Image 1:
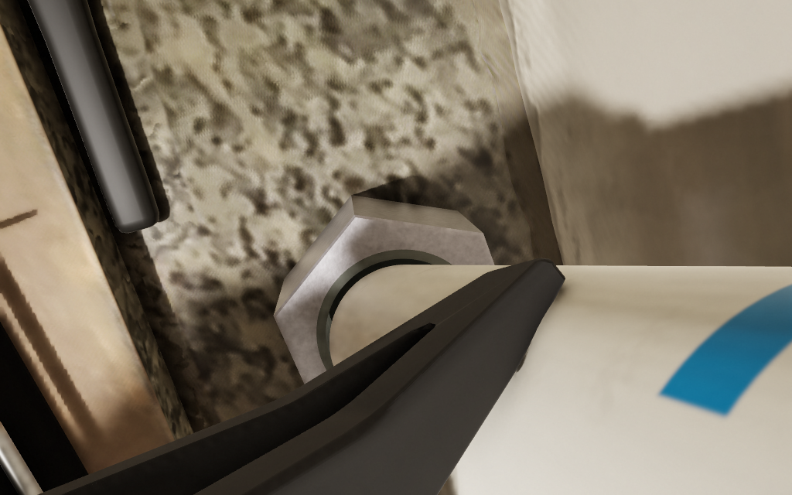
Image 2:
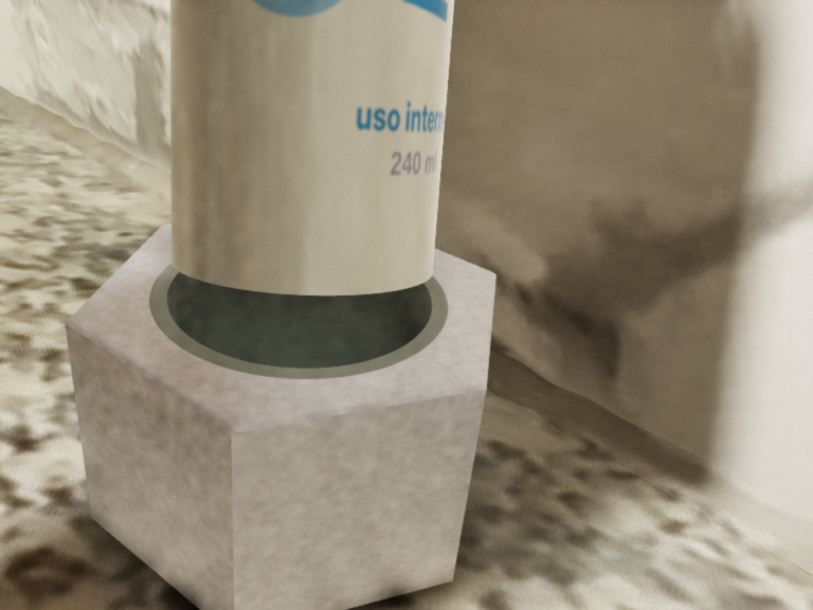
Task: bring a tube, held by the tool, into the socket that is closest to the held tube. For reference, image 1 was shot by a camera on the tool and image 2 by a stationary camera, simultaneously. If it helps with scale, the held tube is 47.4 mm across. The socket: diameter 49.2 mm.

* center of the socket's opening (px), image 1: (401, 331)
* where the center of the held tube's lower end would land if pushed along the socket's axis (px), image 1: (402, 332)
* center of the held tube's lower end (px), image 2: (304, 263)
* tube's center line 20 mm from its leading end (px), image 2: (308, 153)
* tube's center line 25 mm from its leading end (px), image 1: (423, 349)
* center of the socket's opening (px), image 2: (302, 293)
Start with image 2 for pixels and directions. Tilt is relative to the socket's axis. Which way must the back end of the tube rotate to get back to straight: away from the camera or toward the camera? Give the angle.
Toward the camera, 15°
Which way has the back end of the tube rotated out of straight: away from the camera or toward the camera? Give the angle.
Away from the camera, 15°
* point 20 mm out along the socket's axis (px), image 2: (305, 195)
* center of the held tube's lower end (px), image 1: (404, 339)
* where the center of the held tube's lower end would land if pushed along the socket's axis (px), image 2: (303, 293)
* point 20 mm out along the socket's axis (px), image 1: (408, 354)
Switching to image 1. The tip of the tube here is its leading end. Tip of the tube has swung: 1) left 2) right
1
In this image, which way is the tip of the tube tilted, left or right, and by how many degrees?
Left, 10 degrees
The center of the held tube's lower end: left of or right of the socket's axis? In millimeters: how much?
0 mm
